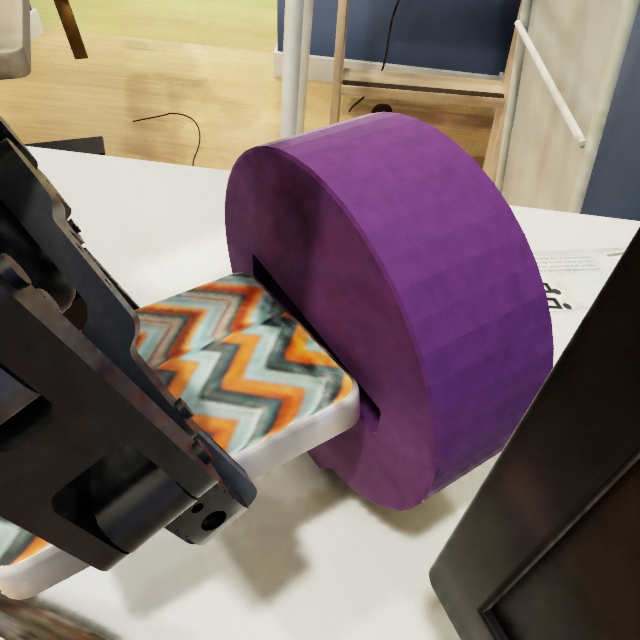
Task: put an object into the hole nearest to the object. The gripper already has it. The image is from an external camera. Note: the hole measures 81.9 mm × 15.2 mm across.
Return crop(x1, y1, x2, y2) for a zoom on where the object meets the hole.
crop(100, 140, 440, 480)
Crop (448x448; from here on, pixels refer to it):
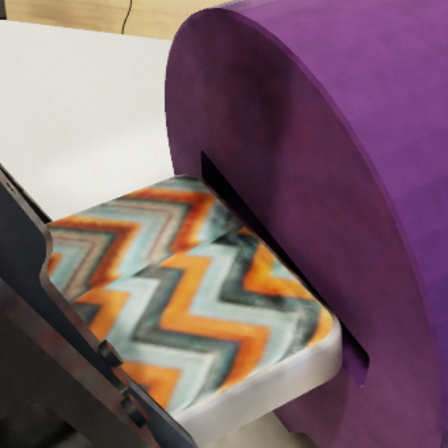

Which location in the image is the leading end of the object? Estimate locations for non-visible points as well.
(265, 257)

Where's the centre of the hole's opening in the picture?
(275, 259)

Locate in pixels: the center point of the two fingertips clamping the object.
(96, 364)

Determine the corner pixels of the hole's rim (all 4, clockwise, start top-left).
(200, 147), (370, 357), (362, 391), (202, 185)

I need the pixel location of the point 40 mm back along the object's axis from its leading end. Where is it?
(122, 319)

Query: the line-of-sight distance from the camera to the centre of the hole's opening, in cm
20.1 cm

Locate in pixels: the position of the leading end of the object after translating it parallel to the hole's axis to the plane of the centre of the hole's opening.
(273, 253)

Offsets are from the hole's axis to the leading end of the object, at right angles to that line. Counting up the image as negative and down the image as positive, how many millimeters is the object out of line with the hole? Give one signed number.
-1.7 mm

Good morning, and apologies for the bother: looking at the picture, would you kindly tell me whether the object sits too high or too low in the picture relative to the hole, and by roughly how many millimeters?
Too high, by 1.7 mm

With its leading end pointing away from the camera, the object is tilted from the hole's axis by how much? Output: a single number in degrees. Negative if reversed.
-1

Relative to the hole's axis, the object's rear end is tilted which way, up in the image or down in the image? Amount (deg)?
0°

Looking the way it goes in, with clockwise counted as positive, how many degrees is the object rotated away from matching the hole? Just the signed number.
-11

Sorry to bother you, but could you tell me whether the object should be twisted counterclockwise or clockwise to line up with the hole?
Clockwise
